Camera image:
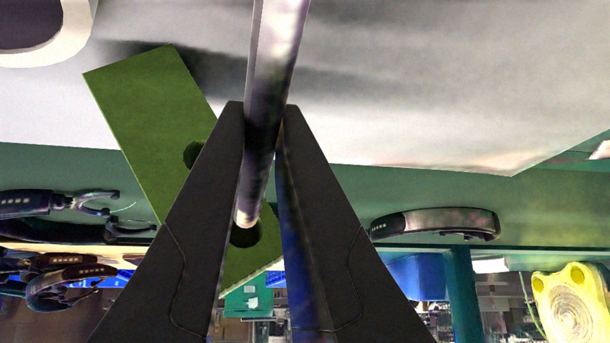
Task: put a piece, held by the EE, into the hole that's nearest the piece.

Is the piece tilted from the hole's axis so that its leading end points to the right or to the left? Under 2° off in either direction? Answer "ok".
ok

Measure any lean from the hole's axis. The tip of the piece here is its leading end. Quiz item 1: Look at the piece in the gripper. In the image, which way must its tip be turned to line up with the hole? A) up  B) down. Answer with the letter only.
A

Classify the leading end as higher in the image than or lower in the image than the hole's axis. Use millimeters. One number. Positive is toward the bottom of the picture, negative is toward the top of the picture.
-2.6
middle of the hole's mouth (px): (244, 228)
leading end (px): (245, 217)
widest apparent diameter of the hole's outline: 40 px
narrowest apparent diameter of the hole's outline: 38 px
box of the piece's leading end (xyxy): [233, 206, 257, 229]
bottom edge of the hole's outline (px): (242, 248)
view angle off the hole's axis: 13°

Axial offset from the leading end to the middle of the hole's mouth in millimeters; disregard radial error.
Can't tell exactly from nearly end-on: roughly 4 to 21 mm. A look from the side would help.
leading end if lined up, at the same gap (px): (244, 224)
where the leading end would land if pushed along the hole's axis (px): (244, 222)
